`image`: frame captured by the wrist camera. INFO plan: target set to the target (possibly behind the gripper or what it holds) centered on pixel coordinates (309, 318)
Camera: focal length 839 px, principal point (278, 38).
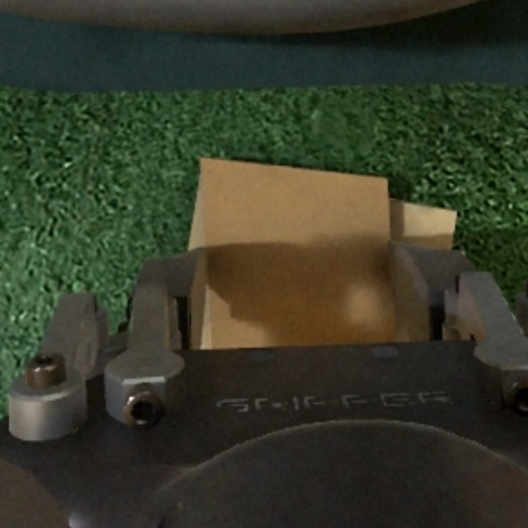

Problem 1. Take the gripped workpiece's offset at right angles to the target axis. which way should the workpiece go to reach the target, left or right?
right
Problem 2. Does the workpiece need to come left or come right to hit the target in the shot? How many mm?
Right, 3.9 mm
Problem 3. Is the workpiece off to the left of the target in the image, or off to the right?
It's off to the left.
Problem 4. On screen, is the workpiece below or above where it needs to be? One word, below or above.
above
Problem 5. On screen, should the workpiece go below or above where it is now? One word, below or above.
below
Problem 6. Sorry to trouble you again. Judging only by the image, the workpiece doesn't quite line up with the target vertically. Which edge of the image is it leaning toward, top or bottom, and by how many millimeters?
Top, 16.0 mm
